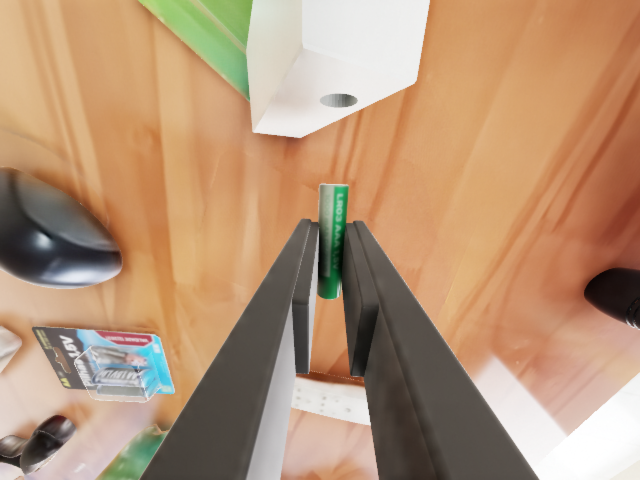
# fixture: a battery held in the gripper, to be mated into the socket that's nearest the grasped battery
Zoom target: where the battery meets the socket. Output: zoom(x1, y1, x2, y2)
zoom(210, 50, 440, 280)
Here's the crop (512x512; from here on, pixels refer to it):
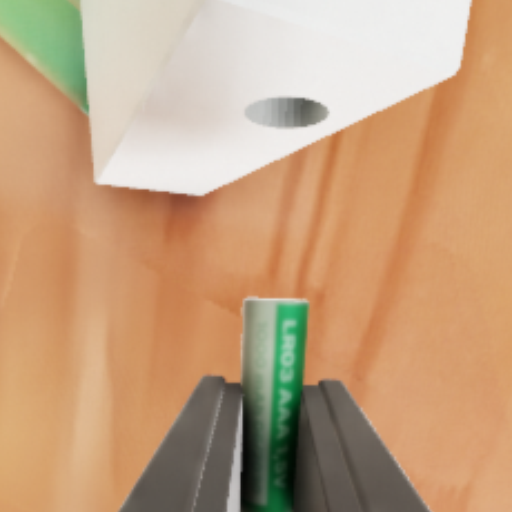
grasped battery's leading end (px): (276, 298)
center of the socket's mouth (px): (286, 114)
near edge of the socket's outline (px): (287, 96)
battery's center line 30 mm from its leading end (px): (267, 475)
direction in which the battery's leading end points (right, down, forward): [0.03, -0.95, -0.30]
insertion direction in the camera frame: [0.03, -0.94, -0.33]
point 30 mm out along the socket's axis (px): (274, 336)

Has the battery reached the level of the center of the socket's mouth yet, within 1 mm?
no

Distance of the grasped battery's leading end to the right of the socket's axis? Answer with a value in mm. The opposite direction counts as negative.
0

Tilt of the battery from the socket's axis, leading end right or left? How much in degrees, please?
0 degrees
